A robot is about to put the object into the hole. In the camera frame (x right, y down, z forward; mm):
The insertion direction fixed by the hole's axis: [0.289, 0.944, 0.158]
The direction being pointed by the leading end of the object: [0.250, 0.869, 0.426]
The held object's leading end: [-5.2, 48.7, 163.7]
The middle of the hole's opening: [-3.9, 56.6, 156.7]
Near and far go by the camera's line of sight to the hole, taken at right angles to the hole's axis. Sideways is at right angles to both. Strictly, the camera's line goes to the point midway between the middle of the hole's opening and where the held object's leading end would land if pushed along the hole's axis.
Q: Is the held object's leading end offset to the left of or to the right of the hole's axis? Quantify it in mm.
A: 2 mm right
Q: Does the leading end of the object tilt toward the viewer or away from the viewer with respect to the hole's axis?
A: Away
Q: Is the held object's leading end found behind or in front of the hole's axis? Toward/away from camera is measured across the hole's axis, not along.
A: Behind
